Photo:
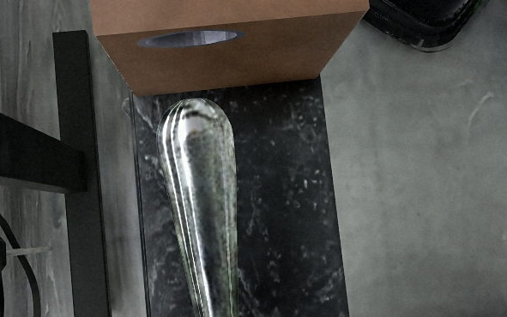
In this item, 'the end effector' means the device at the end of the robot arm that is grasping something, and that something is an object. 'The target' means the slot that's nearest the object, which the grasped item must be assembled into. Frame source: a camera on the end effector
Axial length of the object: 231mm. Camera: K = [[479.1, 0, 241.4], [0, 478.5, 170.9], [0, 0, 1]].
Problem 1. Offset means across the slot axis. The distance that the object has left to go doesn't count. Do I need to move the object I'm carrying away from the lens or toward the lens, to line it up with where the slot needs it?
I need to move it away from the lens.

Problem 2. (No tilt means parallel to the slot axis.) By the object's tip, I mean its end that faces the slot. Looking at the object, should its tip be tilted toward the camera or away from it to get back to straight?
away

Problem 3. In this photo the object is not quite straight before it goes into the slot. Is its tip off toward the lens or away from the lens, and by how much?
Toward the lens, 13°

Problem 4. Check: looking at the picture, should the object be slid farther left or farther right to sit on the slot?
Farther right

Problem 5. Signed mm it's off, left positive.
2.0 mm
